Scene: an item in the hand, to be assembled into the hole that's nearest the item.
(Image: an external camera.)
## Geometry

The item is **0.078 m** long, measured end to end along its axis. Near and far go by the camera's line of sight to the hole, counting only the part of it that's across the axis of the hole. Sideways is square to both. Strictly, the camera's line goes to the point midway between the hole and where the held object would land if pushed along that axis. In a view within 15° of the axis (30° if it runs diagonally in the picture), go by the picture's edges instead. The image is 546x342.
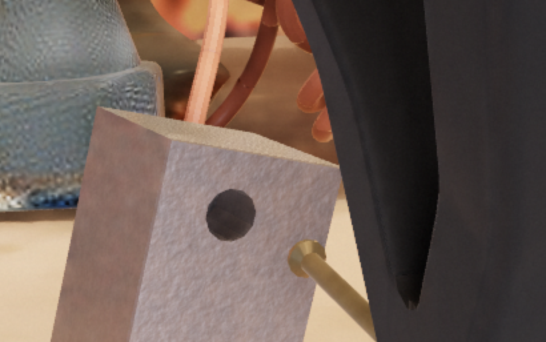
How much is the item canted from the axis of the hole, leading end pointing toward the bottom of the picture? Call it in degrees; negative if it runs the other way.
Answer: -8
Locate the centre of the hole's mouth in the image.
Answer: (230, 215)
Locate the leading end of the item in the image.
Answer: (303, 255)
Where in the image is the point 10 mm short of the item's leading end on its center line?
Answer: (336, 287)
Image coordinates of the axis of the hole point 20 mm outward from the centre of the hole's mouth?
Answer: (296, 249)
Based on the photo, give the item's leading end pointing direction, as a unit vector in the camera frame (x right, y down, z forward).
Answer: [-0.25, -0.38, 0.89]
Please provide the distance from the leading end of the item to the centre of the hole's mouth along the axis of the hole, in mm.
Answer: 22.0
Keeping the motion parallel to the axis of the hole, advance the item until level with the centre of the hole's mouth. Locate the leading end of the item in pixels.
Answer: (231, 217)
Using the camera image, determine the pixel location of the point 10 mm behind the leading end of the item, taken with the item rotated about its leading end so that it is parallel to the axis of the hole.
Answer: (342, 276)
